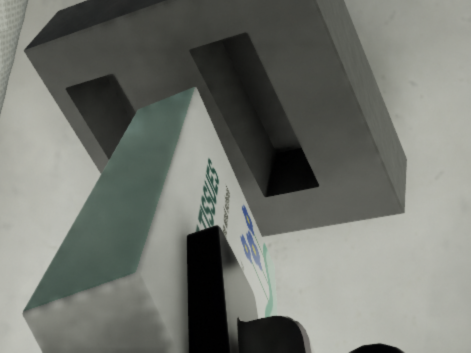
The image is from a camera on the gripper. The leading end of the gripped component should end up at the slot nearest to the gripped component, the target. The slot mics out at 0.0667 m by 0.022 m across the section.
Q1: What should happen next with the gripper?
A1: Swing the gripped component's rear end 5° to the left and 22° away from the viewer, pivoting on its leading end. Shift the gripped component 8 mm to the right and 4 mm toward the viewer. Then guide it straight in.
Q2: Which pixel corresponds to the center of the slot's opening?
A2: [256, 120]
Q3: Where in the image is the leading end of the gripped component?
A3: [207, 189]
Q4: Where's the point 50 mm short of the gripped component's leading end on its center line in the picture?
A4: [196, 262]
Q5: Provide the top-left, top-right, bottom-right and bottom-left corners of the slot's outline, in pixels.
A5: [188, 49], [247, 31], [320, 186], [264, 197]
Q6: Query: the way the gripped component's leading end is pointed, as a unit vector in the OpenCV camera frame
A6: [0.10, -0.27, 0.96]
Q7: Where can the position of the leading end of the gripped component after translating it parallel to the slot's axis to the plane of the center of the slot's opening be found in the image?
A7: [232, 122]
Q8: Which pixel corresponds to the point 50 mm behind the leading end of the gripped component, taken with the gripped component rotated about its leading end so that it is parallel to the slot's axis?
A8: [162, 311]
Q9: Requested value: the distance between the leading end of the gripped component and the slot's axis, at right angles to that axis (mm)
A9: 9 mm
